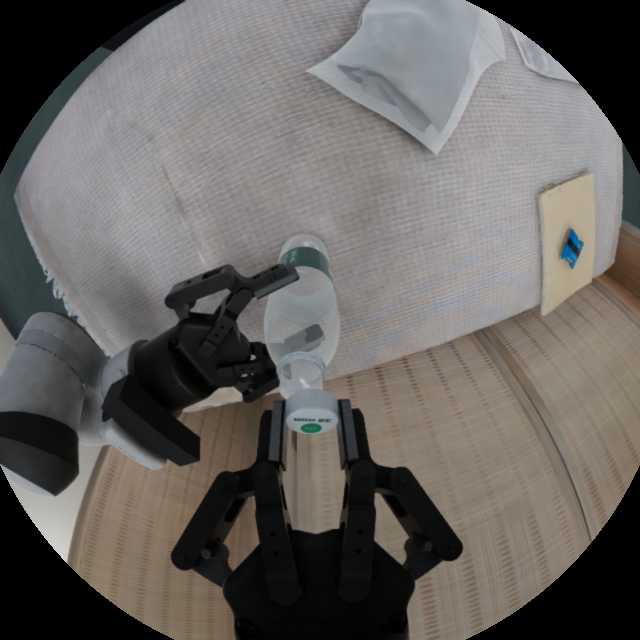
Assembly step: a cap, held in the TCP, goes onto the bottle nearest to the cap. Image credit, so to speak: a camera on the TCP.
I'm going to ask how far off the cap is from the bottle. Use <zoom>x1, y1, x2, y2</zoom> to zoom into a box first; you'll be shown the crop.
<zoom>270, 340, 390, 460</zoom>
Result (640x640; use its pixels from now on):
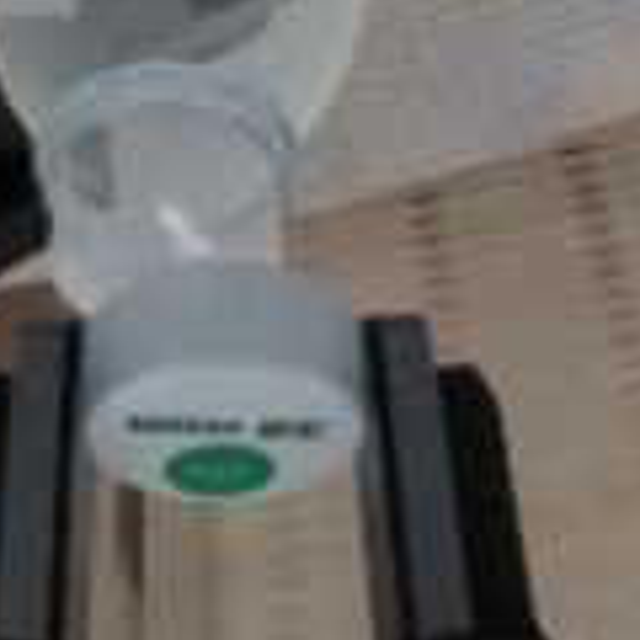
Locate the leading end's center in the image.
[222, 341]
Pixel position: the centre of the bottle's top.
[165, 270]
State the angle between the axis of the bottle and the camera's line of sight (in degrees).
52°
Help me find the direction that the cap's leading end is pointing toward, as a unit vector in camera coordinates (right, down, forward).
[-0.05, -0.58, 0.81]
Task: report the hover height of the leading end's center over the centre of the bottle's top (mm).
5.6 mm
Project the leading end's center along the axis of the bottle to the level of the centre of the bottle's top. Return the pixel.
[221, 302]
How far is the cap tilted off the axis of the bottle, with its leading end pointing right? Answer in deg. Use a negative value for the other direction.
0
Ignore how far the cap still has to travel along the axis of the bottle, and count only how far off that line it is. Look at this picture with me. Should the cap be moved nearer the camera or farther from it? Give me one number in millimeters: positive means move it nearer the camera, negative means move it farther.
+6.1 mm
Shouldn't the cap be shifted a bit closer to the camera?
Yes
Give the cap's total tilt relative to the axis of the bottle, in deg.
1°
